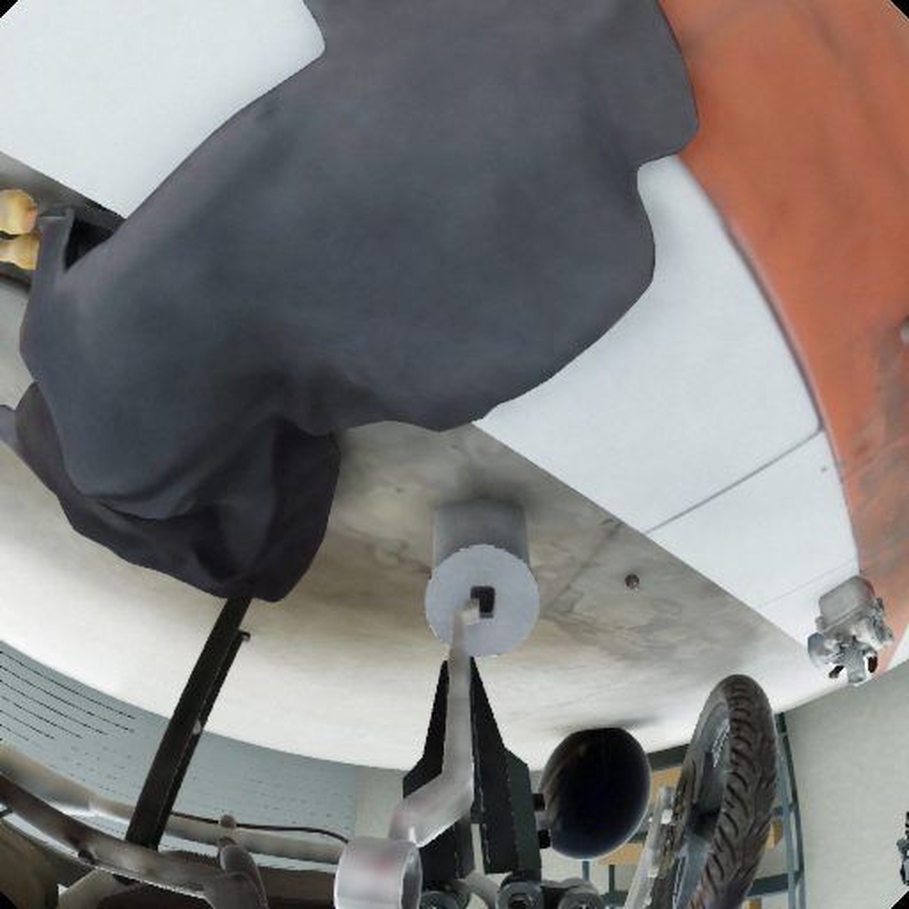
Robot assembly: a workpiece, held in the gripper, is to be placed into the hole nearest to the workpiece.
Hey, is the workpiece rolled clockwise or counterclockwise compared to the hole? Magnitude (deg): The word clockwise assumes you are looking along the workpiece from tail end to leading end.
Counterclockwise, 4.5°

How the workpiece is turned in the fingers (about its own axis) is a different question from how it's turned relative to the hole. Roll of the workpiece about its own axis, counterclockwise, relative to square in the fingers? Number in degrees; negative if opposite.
-5.5

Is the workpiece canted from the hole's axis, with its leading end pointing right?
No

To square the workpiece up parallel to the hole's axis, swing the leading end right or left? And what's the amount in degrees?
Right, 1.6°

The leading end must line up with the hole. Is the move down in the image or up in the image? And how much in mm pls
Up, 2.5 mm

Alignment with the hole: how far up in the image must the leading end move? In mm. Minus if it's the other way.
2.5

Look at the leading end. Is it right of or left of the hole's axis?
Left

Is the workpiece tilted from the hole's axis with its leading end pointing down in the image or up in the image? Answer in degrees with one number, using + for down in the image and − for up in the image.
-3.1

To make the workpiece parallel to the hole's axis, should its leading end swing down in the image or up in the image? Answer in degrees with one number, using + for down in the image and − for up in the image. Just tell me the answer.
3.1
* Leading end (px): (472,608)
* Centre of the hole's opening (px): (482,602)
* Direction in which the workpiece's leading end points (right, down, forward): [0.02, 0.14, 0.99]
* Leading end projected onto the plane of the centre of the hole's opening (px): (472,608)
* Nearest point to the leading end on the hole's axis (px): (482,603)
